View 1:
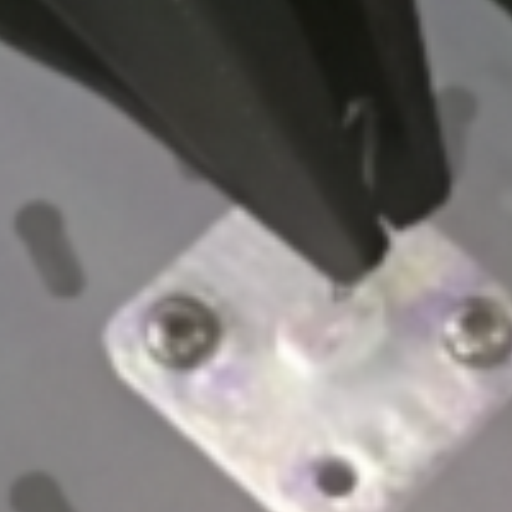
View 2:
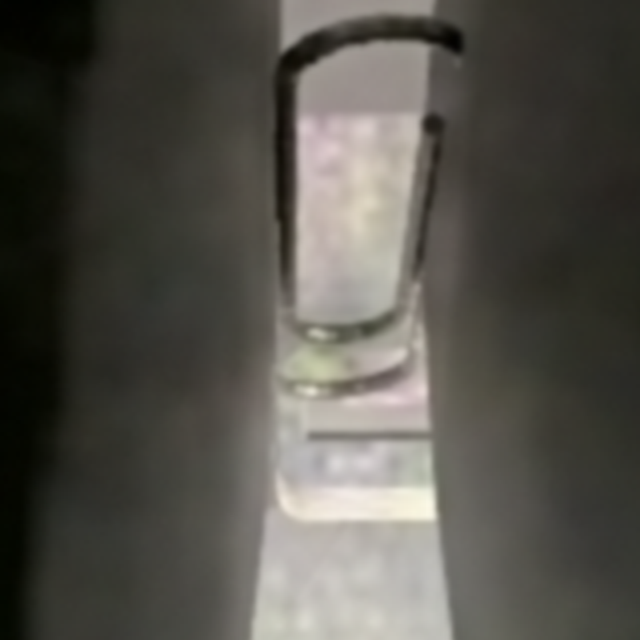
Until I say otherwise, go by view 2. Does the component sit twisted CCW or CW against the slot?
It sits twisted 6.0° CCW.
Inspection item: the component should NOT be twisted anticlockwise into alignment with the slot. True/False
True
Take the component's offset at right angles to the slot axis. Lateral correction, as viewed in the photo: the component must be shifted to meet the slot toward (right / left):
Right
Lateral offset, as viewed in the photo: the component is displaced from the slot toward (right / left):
Left
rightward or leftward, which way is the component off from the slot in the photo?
leftward
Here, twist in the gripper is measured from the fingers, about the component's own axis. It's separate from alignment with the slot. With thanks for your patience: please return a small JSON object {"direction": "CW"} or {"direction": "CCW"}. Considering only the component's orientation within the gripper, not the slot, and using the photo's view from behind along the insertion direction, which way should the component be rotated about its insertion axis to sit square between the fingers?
{"direction": "CW"}
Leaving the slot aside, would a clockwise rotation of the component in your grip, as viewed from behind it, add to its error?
No
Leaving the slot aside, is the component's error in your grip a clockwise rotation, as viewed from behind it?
No
